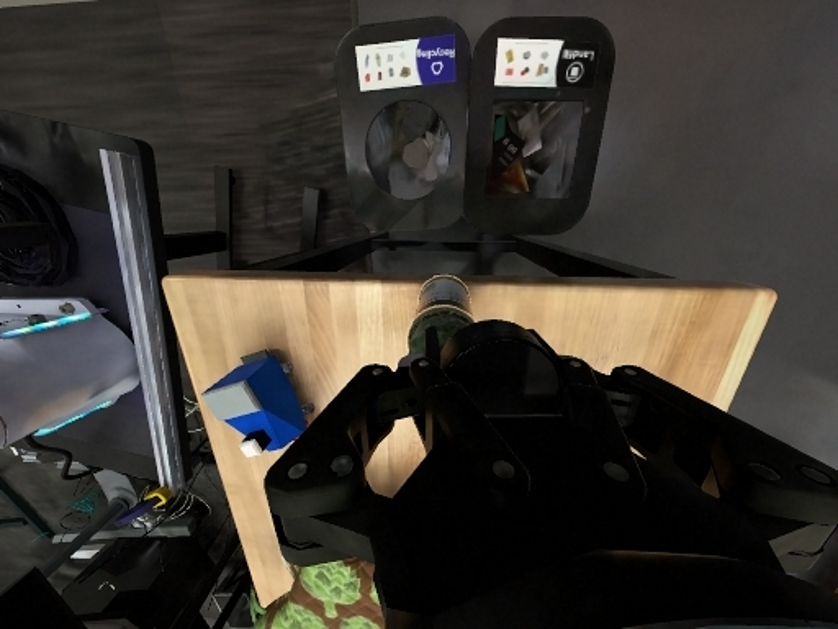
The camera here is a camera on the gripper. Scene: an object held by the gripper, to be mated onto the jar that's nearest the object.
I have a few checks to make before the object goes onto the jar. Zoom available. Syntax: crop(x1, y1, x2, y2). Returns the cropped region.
crop(370, 200, 670, 500)
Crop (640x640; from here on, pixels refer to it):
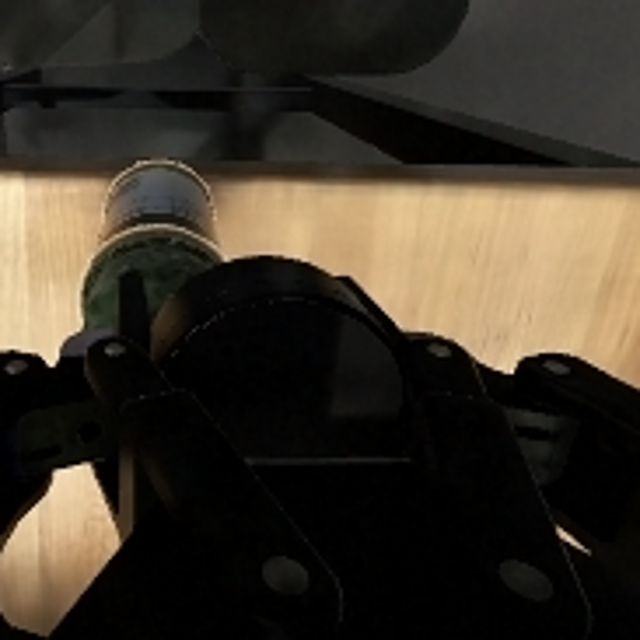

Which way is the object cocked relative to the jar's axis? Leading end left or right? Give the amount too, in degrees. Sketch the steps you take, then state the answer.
Leading end at (256, 360)
10 mm back along its center line: (266, 385)
If it were straight, that would be at (263, 385)
The difference has a component of 2.7 px right
At about 4.99 px/mm, that's 2.7 / 4.99 = 0.5 mm
Its back end leans asin(0.5 / 10) = 3° that way, so its leading end points left
So: Left, 3 degrees

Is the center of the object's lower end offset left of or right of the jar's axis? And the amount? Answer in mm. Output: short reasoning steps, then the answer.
Leading end at (256, 360), jar at (157, 338)
Gap along the axis ≈ 26.5 mm
Pushed straight on, it lands at (241, 308)
Its miss has a component of 86.4 px right
Scale that way ≈ 3.8 px/mm
Offset = 86.4 / 3.8 = 22.7 mm
So: Right, 22.7 mm

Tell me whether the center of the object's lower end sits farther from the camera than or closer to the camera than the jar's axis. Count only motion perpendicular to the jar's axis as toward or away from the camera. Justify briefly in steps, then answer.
Leading end at (256, 360), jar at (157, 338)
Gap along the axis ≈ 26.5 mm
Pushed straight on, it lands at (241, 308)
Its miss has a component of 19.5 px closer to the camera
Scale that way ≈ 3.39 px/mm
Offset = 19.5 / 3.39 = 5.8 mm
So: Closer

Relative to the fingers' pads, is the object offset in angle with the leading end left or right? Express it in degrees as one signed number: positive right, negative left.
0

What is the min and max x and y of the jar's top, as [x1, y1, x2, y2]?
[81, 266, 235, 403]

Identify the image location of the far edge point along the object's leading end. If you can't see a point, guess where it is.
(266, 453)

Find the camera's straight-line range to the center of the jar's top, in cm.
16.6 cm

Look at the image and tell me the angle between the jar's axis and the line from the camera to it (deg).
28 degrees

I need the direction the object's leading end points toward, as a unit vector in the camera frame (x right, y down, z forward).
[0.03, -0.33, 0.94]

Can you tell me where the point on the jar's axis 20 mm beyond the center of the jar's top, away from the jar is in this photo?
(157, 378)

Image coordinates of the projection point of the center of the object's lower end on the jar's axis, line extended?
(157, 393)

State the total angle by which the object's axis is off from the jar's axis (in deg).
3 degrees
